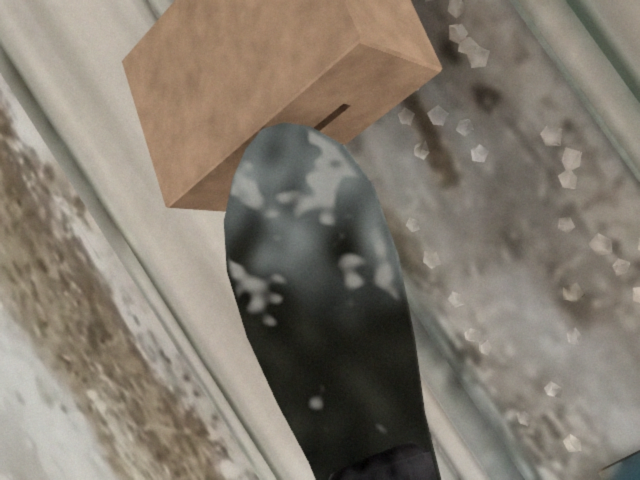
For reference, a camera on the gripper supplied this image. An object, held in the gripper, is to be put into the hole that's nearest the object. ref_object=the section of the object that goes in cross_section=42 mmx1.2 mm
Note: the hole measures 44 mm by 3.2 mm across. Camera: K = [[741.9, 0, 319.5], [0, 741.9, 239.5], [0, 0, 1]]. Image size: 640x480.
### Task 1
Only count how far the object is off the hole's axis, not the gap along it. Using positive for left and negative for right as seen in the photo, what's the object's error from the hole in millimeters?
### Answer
+5 mm
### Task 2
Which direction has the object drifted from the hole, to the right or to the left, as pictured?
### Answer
It has drifted to the left.
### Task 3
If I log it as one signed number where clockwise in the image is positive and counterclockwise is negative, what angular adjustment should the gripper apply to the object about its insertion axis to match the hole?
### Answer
-11.0°
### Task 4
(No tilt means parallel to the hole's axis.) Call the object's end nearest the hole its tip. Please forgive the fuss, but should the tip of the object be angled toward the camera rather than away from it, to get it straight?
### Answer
Yes
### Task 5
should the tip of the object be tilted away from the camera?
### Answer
no
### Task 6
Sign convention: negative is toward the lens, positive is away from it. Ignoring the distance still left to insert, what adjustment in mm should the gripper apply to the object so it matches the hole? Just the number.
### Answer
23
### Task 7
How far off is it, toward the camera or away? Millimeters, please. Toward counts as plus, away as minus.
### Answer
+23 mm
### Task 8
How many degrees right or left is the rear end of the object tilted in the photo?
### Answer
1.7° left.
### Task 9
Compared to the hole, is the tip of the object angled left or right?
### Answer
Right.
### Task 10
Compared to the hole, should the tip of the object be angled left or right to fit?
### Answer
Left.
